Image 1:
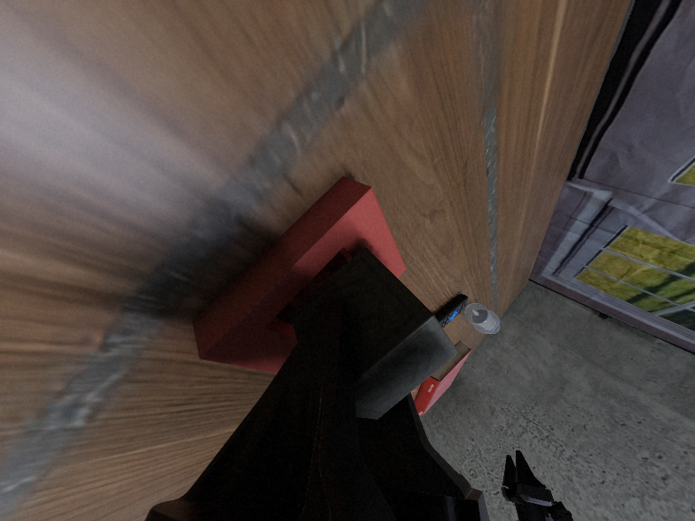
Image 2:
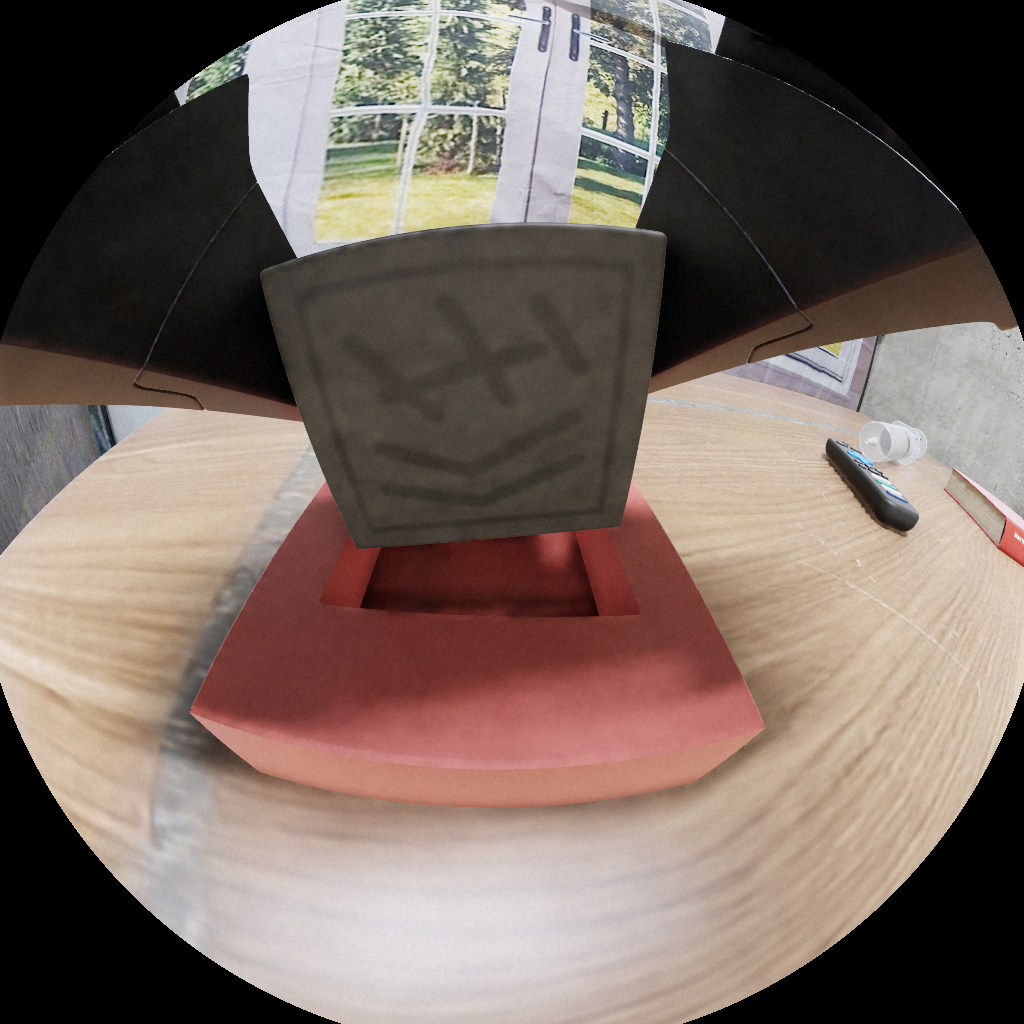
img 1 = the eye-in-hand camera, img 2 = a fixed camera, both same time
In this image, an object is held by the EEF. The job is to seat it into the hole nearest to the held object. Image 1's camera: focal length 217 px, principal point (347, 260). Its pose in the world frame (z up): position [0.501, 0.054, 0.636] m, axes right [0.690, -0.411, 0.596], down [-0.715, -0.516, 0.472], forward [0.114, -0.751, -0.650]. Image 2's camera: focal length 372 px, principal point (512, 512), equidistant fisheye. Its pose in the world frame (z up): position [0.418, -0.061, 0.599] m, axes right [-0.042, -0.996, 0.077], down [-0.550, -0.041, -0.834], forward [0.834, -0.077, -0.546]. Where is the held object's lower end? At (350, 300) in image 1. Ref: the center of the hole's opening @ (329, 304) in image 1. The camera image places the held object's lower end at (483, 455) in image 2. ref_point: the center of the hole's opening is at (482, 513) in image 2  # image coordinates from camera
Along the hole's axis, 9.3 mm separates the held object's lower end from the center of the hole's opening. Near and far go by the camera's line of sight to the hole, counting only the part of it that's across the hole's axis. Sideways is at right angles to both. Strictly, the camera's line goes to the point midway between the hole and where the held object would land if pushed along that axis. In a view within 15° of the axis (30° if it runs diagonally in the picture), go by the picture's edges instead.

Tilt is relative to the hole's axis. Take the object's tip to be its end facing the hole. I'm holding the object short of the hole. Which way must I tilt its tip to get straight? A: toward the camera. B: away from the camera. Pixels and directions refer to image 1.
A

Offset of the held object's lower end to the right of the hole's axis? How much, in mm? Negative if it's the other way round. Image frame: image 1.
11.2

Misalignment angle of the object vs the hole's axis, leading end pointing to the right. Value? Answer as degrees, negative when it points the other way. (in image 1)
10

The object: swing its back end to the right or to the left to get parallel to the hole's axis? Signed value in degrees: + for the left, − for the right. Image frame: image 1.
-10

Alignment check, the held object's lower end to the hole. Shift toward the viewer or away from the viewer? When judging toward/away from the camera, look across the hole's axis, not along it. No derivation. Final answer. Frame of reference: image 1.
Away

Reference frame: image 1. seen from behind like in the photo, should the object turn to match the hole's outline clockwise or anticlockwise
clockwise

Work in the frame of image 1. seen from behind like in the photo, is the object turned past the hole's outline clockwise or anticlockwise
anticlockwise
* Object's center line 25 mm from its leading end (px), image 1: (370, 331)
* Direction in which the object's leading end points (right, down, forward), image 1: [-0.42, -0.52, 0.74]
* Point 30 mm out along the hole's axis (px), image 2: (489, 383)
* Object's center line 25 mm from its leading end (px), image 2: (474, 357)
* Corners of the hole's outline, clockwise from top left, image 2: (392, 454), (578, 462), (641, 614), (317, 603)
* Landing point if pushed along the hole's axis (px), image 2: (481, 488)
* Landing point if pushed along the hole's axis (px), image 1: (341, 291)

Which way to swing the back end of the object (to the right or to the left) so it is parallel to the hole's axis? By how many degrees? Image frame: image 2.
7° right

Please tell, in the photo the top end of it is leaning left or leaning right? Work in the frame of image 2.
left

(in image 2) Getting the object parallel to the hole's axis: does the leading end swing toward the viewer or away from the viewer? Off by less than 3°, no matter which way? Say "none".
Toward

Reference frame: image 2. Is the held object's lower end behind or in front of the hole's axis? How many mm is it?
11.3 mm behind

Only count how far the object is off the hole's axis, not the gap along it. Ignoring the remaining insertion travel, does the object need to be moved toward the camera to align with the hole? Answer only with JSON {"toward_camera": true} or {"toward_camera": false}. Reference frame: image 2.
{"toward_camera": true}
